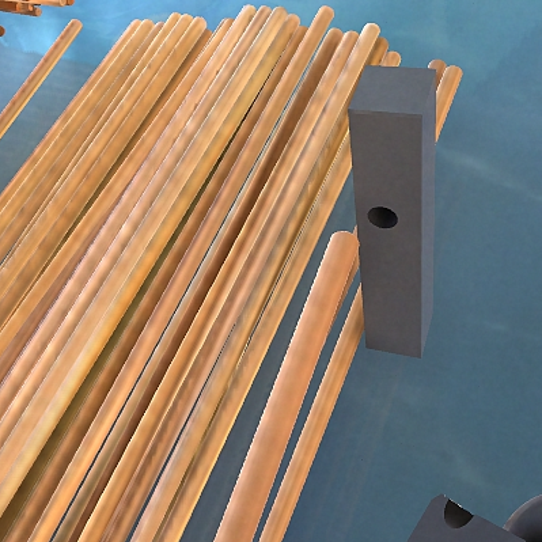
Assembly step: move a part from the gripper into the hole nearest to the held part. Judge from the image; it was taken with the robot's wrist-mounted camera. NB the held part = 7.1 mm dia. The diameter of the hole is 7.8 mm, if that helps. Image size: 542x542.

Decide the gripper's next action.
Shift the part 7 mm to the right and 3 mm further from the camera. Then guide it straight in.
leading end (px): (345, 240)
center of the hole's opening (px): (382, 217)
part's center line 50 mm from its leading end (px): (283, 406)
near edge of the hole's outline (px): (386, 207)
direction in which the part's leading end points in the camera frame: [0.38, -0.71, 0.59]
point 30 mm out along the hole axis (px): (353, 306)
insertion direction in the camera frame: [0.37, -0.72, 0.59]
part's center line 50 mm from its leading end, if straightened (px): (285, 408)
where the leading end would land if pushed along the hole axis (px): (358, 203)
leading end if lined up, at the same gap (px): (370, 255)
